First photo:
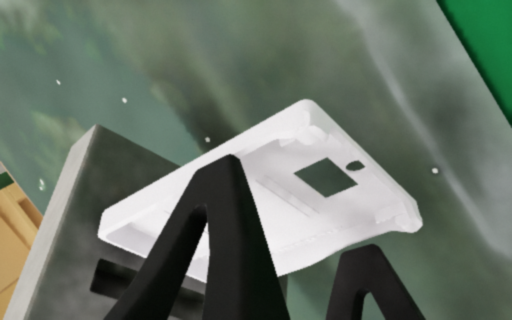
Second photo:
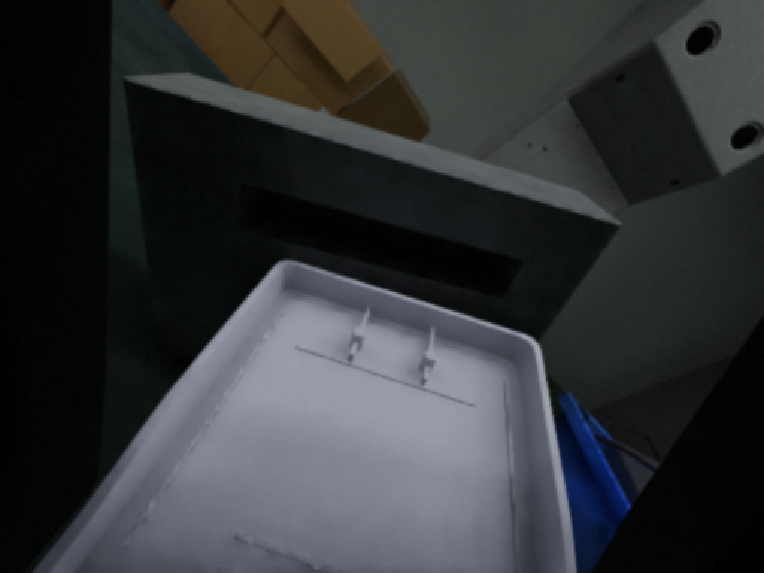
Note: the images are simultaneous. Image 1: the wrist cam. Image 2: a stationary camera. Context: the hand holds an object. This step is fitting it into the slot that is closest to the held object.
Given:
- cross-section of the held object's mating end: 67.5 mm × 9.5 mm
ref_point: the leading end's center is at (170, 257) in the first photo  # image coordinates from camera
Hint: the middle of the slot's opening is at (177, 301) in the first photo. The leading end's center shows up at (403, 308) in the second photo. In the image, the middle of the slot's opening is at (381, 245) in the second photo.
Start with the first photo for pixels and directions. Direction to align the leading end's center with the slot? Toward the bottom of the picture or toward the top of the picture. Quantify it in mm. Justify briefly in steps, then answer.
Leading end at (170, 257), slot at (177, 301)
Gap along the axis ≈ 5.0 mm
Pushed straight in, it lands at (163, 260)
Its miss has a component of 43.9 px toward the top of the picture
Scale that way ≈ 2.62 px/mm
Offset = 43.9 / 2.62 = 16.8 mm
Answer: Down, 16.8 mm

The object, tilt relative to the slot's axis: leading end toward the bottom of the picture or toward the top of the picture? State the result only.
Down

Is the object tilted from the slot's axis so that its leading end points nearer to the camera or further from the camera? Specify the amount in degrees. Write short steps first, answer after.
If it were straight, the object would be seen about 35° from end-on
It's seen about 46° from end-on
Its back end leans 46 - 35 = 11° further from the camera, so its leading end points nearer to the camera
Answer: Nearer, 11°

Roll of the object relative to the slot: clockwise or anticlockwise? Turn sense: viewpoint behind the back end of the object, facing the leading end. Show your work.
Across its leading end, its midline runs from (169, 268) to (171, 245)
Matched to the slot, that would run from (169, 268) to (172, 246)
So it's rolled about 2° anticlockwise
Answer: Anticlockwise
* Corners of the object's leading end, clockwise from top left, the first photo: (100, 213), (228, 271), (228, 292), (95, 238)
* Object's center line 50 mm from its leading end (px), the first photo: (274, 213)
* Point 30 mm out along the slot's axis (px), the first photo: (226, 287)
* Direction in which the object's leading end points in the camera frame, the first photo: [-0.77, 0.40, 0.50]
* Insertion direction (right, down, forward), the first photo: [-0.67, 0.36, 0.65]
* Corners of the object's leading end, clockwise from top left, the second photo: (284, 256), (536, 336), (518, 359), (283, 284)
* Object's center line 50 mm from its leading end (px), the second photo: (344, 530)
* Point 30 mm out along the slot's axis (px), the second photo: (372, 322)
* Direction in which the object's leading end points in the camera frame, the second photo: [0.22, -0.60, 0.77]
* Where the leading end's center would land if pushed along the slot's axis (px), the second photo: (403, 297)

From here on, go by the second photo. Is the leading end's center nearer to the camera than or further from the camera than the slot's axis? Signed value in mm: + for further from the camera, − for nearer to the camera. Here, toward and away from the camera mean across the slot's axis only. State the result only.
15.5

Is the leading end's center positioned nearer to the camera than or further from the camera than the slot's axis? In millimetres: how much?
Further, 15.5 mm

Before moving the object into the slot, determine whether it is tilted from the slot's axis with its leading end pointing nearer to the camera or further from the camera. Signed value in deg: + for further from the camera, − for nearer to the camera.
-5

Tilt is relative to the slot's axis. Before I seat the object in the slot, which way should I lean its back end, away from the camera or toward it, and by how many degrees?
Toward the camera, by 5 degrees.
